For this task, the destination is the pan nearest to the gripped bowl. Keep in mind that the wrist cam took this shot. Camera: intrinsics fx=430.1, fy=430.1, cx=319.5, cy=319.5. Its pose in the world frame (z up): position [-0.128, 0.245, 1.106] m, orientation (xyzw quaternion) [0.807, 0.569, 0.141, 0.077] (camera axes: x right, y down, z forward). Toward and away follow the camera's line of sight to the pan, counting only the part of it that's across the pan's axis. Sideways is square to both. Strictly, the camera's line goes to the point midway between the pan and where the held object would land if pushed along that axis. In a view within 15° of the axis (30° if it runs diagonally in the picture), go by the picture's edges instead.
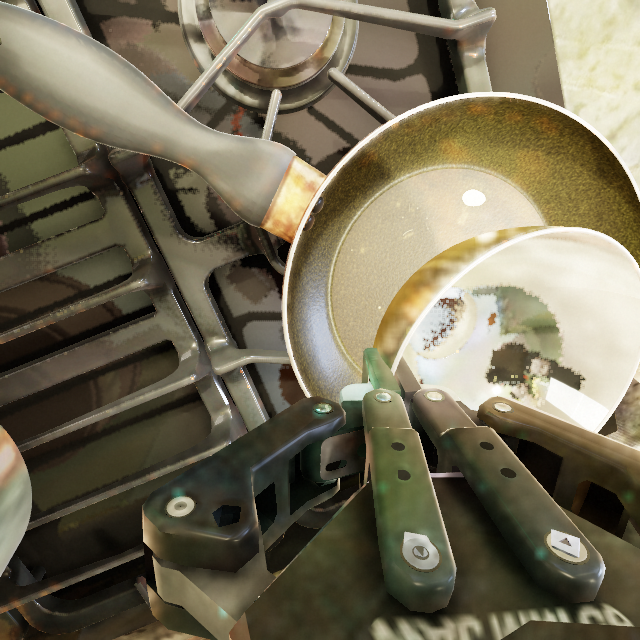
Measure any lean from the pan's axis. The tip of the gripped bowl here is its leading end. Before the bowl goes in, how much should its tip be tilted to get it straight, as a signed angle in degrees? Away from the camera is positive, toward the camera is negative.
+11.6°

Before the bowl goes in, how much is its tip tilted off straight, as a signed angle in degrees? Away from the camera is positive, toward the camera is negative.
-11.6°

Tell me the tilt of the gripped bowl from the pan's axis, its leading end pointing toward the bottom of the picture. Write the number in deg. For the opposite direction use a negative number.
-1.1

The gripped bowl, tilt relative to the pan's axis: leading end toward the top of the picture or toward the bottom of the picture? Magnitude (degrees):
1.1° up

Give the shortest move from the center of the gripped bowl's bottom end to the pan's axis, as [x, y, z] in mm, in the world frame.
[-2.1, 20.5, 0.0]

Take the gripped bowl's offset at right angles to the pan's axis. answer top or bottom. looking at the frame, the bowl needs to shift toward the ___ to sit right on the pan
top

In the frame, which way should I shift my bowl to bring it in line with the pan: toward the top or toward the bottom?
top

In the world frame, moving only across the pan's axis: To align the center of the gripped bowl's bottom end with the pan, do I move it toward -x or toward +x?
-x

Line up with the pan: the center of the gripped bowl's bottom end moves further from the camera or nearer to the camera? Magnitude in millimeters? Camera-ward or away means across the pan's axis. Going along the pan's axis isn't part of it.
12 mm further

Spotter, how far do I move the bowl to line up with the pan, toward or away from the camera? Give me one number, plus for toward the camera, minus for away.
-12 mm

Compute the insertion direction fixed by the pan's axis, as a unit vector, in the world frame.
[0.00, 0.00, -1.00]
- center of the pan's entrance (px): (474, 304)
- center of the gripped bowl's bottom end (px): (442, 324)
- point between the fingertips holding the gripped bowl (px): (378, 370)
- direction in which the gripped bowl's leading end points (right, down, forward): [-0.30, -0.39, 0.87]
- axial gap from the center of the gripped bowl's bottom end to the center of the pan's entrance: 5 mm
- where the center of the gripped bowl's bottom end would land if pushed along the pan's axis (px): (438, 321)
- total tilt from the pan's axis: 11.6°
